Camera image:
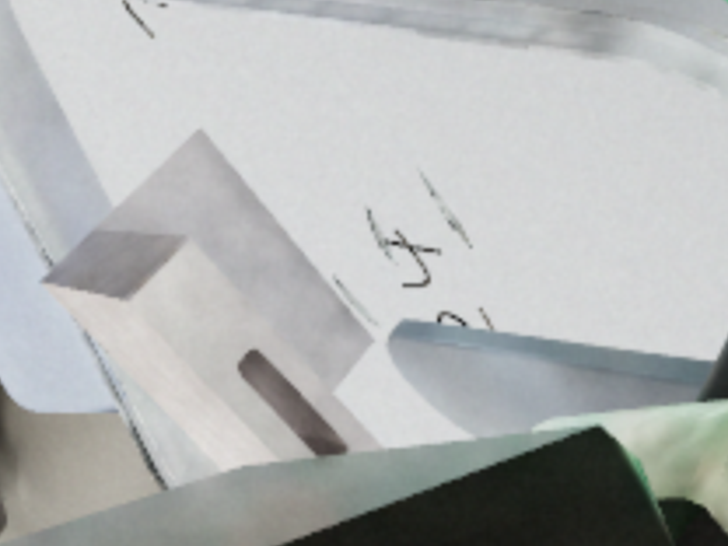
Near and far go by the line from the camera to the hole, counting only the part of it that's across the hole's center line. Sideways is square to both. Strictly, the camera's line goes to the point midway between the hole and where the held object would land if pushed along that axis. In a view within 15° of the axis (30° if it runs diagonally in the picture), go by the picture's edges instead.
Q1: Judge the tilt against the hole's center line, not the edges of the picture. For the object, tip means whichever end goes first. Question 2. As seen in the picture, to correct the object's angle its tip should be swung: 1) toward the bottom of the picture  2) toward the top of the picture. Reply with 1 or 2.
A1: 2

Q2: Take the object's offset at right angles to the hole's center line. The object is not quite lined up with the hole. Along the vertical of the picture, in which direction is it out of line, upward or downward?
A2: Upward

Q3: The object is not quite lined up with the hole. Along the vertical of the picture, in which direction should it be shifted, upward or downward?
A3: Downward

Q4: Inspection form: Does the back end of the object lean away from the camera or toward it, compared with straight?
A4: The back end leans 5.5° away from the camera.

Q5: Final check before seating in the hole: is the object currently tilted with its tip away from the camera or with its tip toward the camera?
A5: It is tilted with its tip 5.5° toward the camera.

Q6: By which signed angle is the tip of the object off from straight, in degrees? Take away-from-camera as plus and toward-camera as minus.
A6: -5.5°
